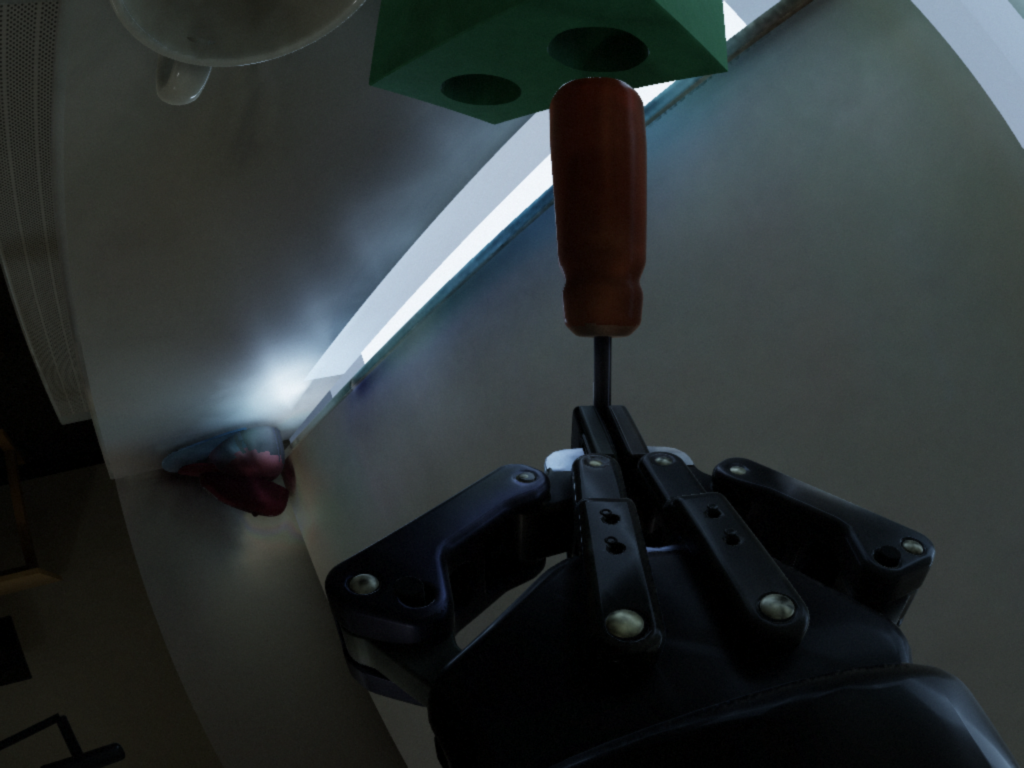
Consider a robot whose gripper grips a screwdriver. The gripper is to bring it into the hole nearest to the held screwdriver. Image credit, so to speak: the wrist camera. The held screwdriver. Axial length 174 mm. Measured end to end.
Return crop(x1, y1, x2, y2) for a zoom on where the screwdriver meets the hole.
crop(380, 0, 850, 470)
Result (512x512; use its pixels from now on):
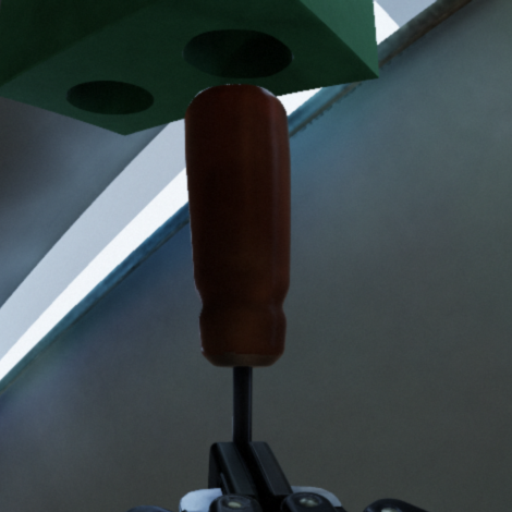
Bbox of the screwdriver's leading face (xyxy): [188, 81, 282, 124]
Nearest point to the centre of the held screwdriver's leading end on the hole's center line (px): [236, 110]
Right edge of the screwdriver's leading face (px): [282, 104]
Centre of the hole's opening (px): [237, 55]
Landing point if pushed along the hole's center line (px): [236, 48]
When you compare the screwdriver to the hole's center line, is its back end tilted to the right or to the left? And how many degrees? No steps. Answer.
4.0 degrees right
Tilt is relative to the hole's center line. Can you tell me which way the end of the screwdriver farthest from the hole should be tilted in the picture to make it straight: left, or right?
Left
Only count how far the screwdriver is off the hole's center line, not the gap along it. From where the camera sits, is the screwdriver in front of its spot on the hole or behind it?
in front
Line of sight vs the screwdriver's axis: 60.9 degrees
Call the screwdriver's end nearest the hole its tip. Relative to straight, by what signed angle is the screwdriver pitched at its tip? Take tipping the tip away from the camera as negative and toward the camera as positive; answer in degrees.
-5.5°
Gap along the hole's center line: 22 mm
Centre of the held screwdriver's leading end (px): [235, 104]
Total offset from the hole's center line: 5 mm
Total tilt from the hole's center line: 6.7 degrees
